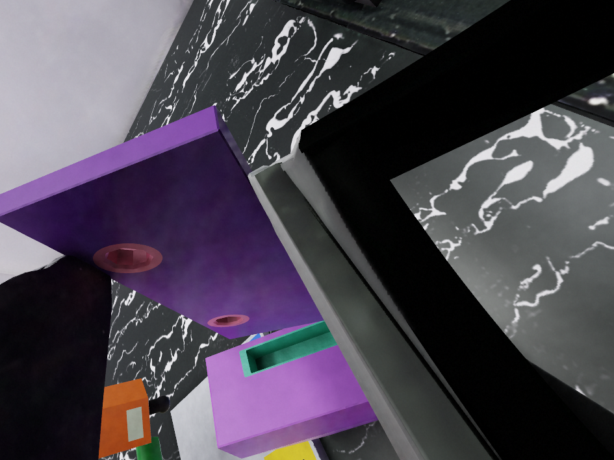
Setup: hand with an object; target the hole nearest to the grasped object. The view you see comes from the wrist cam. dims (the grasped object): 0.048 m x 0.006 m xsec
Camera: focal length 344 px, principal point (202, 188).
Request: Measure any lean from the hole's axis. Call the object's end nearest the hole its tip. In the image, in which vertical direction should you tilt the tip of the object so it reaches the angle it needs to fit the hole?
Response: Down
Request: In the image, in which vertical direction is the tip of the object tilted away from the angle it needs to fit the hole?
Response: Up
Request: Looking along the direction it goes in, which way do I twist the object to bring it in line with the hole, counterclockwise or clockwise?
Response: Twist it 8.5° counterclockwise.
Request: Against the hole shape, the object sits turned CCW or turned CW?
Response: CW
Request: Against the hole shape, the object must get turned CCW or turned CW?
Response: CCW
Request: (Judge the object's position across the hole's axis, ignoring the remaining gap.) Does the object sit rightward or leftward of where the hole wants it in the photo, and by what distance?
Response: Leftward, 1 mm
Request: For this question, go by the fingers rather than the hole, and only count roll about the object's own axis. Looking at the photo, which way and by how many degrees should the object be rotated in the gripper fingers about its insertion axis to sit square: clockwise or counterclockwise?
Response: counterclockwise, 9.3°
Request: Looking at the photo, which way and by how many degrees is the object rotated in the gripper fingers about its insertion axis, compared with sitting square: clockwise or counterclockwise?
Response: clockwise, 9.3°
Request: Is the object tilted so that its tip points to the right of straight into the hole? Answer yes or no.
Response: no
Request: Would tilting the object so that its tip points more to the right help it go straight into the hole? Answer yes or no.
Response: yes
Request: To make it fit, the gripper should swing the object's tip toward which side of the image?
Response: Right
